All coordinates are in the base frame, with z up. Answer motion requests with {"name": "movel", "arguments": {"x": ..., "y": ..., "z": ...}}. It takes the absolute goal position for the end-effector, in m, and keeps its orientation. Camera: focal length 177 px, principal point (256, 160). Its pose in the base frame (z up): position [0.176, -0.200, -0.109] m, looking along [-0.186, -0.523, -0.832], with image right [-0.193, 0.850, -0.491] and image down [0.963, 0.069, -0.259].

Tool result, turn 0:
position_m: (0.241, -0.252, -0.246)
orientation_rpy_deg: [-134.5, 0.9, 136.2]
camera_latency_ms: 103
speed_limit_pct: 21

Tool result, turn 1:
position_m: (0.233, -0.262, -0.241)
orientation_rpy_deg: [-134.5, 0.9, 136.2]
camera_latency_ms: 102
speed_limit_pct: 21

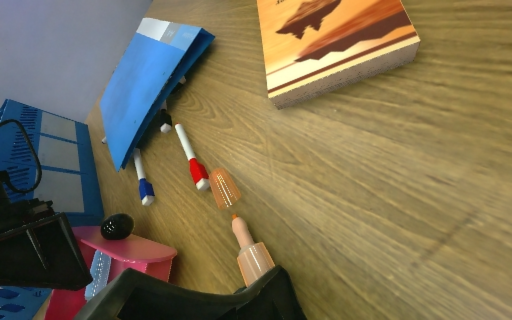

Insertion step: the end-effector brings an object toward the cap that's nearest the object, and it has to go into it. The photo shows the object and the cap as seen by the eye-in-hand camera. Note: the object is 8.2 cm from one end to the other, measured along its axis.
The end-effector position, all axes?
(0.233, -0.262, -0.241)
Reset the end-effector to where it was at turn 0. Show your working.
Now at (0.233, -0.262, -0.241)
Move by (0.008, 0.010, -0.005)
x: 0.233 + 0.008 = 0.241
y: -0.262 + 0.010 = -0.252
z: -0.241 - 0.005 = -0.246
=> {"name": "movel", "arguments": {"x": 0.241, "y": -0.252, "z": -0.246}}
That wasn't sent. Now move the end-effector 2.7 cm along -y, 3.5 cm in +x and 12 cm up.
{"name": "movel", "arguments": {"x": 0.268, "y": -0.289, "z": -0.121}}
